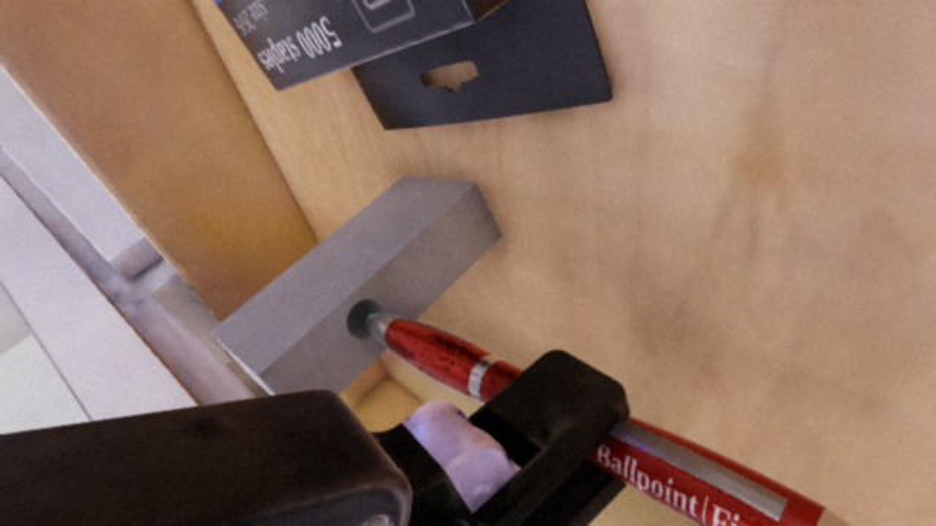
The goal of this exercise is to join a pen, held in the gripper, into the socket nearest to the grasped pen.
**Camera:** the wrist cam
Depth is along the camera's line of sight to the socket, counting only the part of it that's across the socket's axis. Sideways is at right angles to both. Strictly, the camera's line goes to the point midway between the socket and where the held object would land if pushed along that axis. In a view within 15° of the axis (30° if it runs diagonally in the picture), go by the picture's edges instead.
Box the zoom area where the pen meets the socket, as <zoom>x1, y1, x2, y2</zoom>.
<zoom>320, 240, 470, 390</zoom>
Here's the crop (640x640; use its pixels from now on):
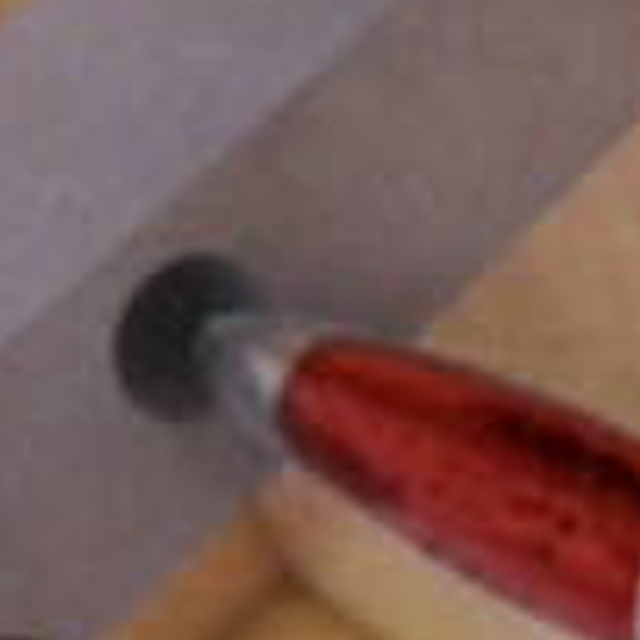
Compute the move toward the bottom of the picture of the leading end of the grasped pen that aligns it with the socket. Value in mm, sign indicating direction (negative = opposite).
0.5
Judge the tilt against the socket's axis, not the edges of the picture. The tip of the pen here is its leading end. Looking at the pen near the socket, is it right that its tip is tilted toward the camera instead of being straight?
Yes
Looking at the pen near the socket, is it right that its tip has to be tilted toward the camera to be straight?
No
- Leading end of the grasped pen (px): (213, 340)
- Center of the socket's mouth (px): (194, 338)
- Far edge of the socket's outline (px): (260, 370)
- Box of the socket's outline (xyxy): [113, 253, 271, 424]
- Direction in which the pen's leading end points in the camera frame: [-0.67, -0.20, 0.71]
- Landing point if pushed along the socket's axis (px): (195, 331)
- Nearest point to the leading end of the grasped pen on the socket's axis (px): (212, 347)
